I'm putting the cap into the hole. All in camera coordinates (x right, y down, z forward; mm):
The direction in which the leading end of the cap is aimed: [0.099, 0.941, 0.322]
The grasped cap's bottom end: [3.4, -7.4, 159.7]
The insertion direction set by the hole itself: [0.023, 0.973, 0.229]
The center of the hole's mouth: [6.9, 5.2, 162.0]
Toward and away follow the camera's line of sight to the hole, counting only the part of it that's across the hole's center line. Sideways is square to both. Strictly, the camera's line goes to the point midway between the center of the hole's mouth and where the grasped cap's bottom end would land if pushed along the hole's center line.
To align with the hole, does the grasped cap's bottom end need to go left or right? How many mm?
3.2 mm right
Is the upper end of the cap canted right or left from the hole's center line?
left
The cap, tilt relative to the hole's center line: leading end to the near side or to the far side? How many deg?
5.8° to the far side
